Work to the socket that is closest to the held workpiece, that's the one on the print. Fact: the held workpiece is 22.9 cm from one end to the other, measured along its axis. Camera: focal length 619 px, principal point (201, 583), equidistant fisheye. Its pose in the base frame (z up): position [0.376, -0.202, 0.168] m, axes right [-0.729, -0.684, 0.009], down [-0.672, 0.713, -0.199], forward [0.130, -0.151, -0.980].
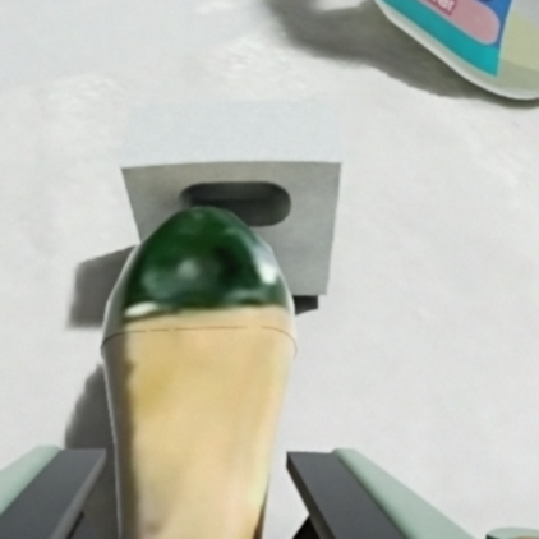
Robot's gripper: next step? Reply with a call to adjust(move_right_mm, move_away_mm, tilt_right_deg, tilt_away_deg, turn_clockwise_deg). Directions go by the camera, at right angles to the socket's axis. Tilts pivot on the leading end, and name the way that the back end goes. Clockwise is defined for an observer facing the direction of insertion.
adjust(6.9, -1.5, -1, 4, 0)
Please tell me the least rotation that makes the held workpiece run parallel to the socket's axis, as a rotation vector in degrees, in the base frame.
[-3, -2, -1]
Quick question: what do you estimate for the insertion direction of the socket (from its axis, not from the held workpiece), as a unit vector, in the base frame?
[0.66, -0.75, 0.00]
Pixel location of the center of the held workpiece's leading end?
(203, 211)
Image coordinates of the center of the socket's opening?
(234, 205)
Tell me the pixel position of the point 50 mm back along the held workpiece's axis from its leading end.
(196, 389)
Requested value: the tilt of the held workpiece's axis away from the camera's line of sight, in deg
41°
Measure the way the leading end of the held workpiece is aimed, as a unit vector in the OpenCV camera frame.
[0.03, -0.97, 0.26]
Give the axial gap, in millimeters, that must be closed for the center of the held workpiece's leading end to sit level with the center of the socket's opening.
1.2 mm
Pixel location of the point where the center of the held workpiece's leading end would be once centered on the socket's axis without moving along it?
(234, 208)
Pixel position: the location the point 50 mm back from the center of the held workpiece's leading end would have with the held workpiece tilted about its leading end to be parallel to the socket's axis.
(193, 397)
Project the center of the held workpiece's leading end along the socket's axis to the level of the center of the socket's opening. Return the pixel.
(203, 208)
